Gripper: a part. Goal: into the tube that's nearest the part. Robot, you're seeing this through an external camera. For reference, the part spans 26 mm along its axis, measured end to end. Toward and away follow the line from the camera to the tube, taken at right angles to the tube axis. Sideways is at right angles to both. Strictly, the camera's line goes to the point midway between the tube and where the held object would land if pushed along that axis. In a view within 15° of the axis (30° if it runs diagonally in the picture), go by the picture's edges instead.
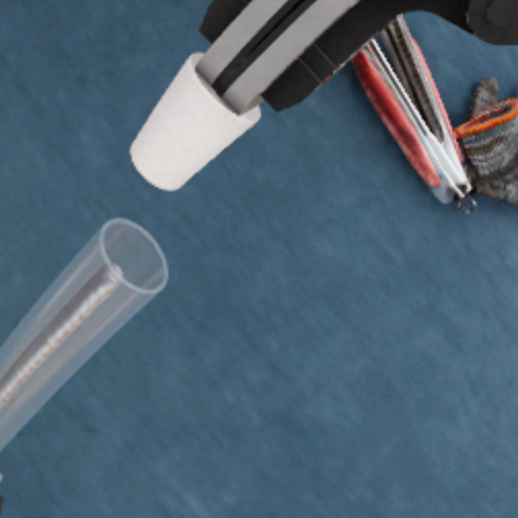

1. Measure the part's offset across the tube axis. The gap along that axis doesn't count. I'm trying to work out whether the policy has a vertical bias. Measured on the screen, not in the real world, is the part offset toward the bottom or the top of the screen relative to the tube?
Top
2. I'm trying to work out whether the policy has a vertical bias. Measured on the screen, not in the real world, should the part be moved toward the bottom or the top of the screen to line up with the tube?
Bottom
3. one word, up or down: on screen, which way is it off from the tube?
up
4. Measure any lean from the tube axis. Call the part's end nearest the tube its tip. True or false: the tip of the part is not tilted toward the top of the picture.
True
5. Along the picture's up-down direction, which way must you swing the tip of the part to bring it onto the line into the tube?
Upward
